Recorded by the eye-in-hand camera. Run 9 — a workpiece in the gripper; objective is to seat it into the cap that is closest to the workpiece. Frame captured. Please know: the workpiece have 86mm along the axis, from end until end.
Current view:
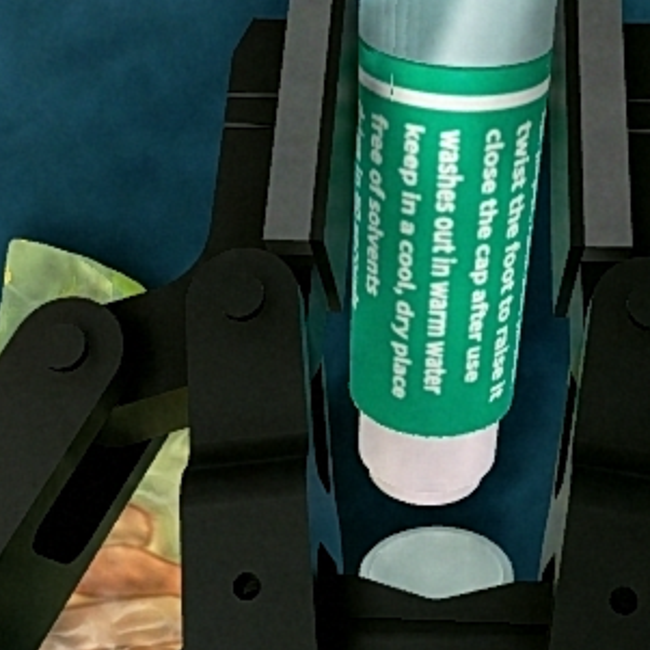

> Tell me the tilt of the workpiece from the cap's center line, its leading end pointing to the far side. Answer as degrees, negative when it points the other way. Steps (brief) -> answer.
Leading end at (425, 468)
50 mm back along its center line: (444, 195)
If it were straight, that would be at (419, 181)
The difference has a component of 11.2 px to the near side
At about 2.18 px/mm, that's 11.2 / 2.18 = 5.1 mm
Its rear end leans asin(5.1 / 50) = 6° that way, so its leading end points to the far side
=> 6

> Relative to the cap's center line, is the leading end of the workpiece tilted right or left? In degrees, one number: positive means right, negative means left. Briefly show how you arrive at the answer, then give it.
Leading end at (425, 468)
50 mm back along its center line: (444, 195)
If it were straight, that would be at (419, 181)
The difference has a component of 25.0 px right
At about 6.86 px/mm, that's 25.0 / 6.86 = 3.6 mm
Its rear end leans asin(3.6 / 50) = 4° that way, so its leading end points left
=> -4

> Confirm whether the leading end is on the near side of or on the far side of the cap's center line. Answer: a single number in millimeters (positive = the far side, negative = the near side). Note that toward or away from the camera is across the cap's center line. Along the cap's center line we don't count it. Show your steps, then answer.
Leading end at (425, 468), cap at (435, 571)
Gap along the axis ≈ 19.2 mm
Pushed straight in, it lands at (427, 562)
Its miss has a component of 8.6 px to the far side
Scale that way ≈ 3.65 px/mm
Offset = 8.6 / 3.65 = 2.4 mm
=> 2.4
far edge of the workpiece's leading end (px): (425, 434)
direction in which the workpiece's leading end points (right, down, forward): [-0.05, 0.86, 0.50]
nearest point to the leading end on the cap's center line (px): (434, 476)
